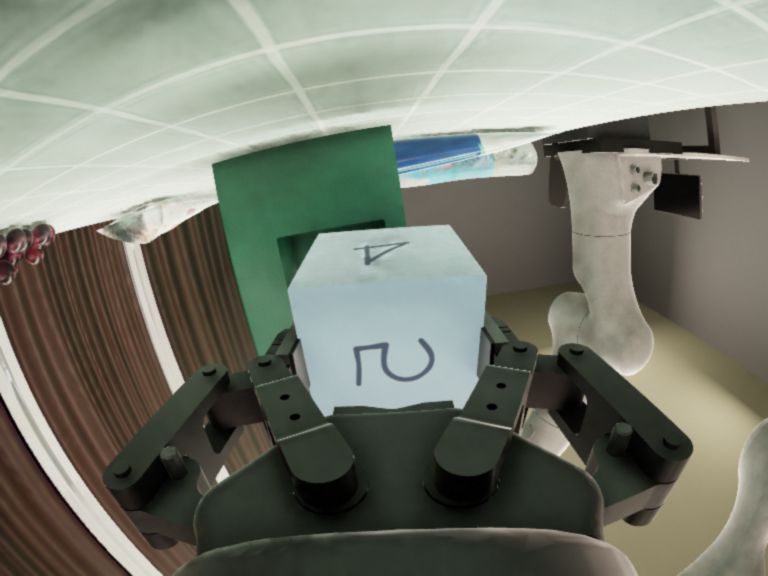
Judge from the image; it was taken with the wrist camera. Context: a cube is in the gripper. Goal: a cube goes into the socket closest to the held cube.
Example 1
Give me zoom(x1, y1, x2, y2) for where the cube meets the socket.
zoom(220, 130, 530, 440)
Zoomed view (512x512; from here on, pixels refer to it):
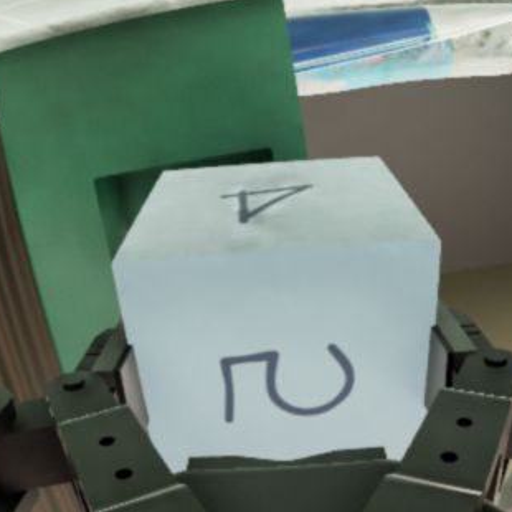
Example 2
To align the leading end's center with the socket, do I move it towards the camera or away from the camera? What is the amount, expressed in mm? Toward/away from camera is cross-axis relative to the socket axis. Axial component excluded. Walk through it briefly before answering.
Leading end at [277, 261], socket at [196, 249]
Gap along the axis ≈ 32.7 mm
Pushed straight in, it lands at [275, 236]
Its miss has a component of 26.2 px towards the camera
Scale that way ≈ 2.46 px/mm
Offset = 26.2 / 2.46 = 10.7 mm
=> away, 10.7 mm
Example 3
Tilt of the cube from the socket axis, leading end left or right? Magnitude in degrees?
left, 1 deg
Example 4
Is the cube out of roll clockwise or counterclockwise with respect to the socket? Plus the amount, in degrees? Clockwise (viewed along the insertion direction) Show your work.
Across its leading end, its midline runs from [175, 267] to [379, 254]
Matched to the socket, that would run from [177, 275] to [379, 246]
So it's rolled about 5° clockwise
=> clockwise, 5 deg
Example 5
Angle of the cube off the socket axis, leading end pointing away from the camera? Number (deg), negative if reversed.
-7
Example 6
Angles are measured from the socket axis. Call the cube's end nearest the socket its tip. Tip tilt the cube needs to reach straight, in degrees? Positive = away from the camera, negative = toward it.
+7°
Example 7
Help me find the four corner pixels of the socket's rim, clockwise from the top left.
[92, 178], [271, 147], [297, 317], [131, 340]
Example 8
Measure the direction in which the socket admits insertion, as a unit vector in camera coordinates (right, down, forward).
[-0.01, -0.29, 0.96]
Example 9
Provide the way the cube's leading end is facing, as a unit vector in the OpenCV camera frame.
[-0.01, -0.41, 0.91]
